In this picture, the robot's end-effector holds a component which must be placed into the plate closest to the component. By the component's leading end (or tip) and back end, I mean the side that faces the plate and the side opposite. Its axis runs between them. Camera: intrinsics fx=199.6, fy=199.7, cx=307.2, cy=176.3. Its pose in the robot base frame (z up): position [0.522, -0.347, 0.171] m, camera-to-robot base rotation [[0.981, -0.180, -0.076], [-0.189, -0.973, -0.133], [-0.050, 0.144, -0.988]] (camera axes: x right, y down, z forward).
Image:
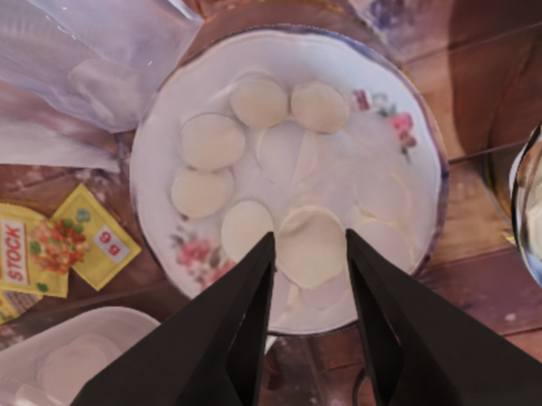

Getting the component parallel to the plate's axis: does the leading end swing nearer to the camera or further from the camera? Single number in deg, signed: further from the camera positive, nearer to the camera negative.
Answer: 19

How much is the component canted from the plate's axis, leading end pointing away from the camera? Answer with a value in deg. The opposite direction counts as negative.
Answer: -19

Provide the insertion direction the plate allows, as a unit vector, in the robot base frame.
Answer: [0.00, 0.00, -1.00]

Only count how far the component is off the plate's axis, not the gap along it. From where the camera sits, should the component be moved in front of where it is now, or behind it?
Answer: in front

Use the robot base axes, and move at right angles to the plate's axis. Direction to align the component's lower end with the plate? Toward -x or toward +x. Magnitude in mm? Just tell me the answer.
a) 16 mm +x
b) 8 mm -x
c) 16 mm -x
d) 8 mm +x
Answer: c

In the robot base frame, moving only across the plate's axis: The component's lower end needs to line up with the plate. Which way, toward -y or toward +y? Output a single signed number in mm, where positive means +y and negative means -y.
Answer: 19

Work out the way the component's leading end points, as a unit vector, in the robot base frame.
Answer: [0.07, 0.32, -0.94]

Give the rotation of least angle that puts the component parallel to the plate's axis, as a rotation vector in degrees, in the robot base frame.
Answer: [-19, 4, 0]

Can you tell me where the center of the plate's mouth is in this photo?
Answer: [284, 206]

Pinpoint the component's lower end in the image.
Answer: [310, 248]

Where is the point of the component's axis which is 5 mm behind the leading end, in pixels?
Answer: [310, 255]

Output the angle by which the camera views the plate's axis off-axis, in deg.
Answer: 19

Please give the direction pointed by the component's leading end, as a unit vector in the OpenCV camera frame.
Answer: [0.06, -0.46, 0.89]

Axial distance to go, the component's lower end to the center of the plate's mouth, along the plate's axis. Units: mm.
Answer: Unclear at this size: about 24 to 39 mm. A closer look would help.

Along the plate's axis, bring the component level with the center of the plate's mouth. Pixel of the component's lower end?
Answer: [312, 228]
